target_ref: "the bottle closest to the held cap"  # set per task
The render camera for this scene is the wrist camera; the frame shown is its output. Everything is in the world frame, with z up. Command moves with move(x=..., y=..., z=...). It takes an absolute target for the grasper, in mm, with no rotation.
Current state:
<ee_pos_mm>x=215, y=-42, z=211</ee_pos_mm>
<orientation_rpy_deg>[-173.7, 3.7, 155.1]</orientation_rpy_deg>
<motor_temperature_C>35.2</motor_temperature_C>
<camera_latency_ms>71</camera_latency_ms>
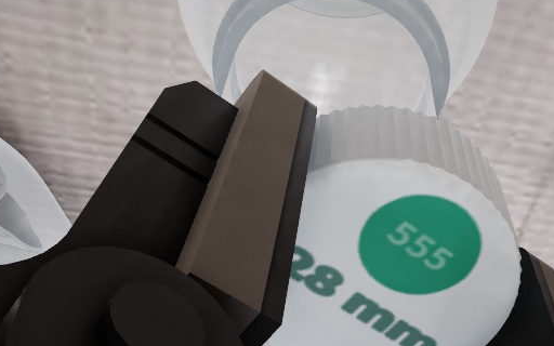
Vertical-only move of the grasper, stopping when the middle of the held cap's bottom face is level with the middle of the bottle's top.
move(x=215, y=-42, z=207)
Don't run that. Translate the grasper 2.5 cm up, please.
move(x=215, y=-42, z=236)
